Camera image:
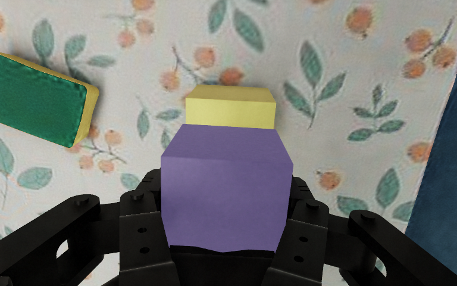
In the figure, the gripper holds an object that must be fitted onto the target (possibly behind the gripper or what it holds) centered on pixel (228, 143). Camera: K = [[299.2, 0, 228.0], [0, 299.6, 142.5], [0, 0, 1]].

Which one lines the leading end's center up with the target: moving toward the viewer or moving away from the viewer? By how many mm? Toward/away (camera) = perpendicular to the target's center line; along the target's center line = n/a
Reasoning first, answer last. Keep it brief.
Leading end at (226, 169), target at (228, 143)
Gap along the axis ≈ 75.0 mm
Pushed straight on, it lands at (230, 130)
Its miss has a component of 12.9 px toward the viewer
Scale that way ≈ 1.19 px/mm
Offset = 12.9 / 1.19 = 10.8 mm
Final answer: 10.8 mm away

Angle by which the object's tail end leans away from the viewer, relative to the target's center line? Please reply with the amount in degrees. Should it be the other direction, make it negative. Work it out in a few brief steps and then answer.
If it were straight, the object would be seen about 25° from end-on
It's seen about 23° from end-on
Its tail end leans 25 - 23 = 2° toward the viewer, so its leading end points away from the viewer
Final answer: -2

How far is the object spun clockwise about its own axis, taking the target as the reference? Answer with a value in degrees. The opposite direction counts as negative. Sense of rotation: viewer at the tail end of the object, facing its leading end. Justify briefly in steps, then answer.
Across its leading end, its midline runs from (181, 167) to (271, 172)
Matched to the target, that would run from (181, 167) to (271, 172)
So it's rolled about 0°
Final answer: 0

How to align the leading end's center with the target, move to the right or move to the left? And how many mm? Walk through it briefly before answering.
Leading end at (226, 169), target at (228, 143)
Gap along the axis ≈ 75.0 mm
Pushed straight on, it lands at (230, 130)
Its miss has a component of 0.6 px to the right
Scale that way ≈ 1.25 px/mm
Offset = 0.6 / 1.25 = 0.5 mm
Final answer: 0.5 mm left
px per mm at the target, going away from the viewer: 1.2
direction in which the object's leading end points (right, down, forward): [0.02, -0.31, 0.95]
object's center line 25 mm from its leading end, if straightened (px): (224, 191)
